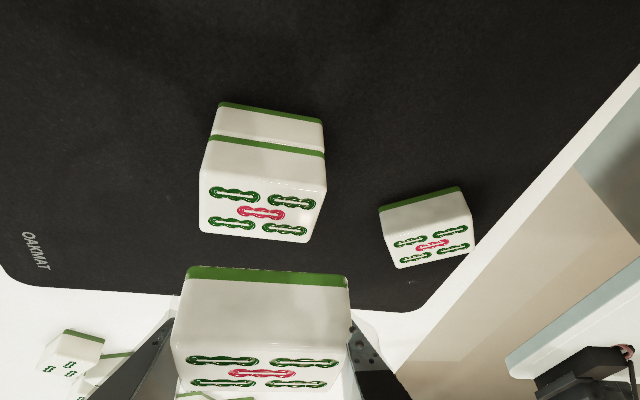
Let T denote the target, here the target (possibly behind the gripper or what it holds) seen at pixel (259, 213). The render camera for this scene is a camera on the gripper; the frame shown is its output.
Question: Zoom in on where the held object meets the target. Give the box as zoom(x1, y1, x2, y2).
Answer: zoom(120, 70, 450, 400)
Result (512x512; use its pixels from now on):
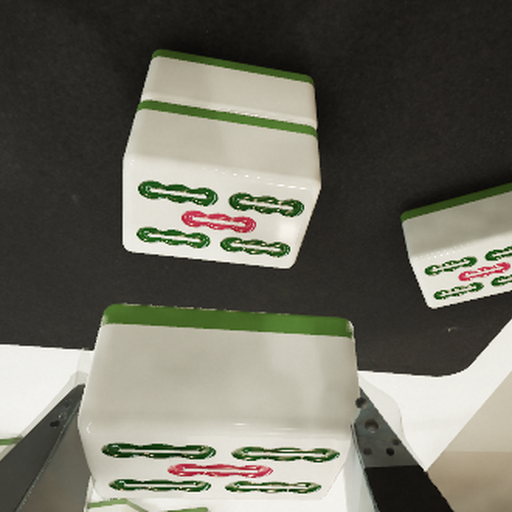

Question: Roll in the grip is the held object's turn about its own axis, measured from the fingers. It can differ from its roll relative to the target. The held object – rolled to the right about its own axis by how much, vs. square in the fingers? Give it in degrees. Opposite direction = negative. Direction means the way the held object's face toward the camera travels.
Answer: 8

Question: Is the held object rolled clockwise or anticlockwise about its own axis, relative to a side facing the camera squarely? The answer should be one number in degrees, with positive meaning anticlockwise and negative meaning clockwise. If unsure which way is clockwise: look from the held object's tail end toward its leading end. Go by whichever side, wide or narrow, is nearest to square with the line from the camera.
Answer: -2

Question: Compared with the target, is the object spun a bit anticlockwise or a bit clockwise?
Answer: anticlockwise
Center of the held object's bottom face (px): (226, 355)
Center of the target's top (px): (216, 222)
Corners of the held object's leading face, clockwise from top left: (103, 299), (355, 315), (320, 397), (115, 389)
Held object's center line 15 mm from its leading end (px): (221, 431)
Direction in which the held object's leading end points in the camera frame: [-0.04, -0.72, 0.70]
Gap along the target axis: 35 mm
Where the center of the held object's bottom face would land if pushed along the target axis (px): (235, 222)
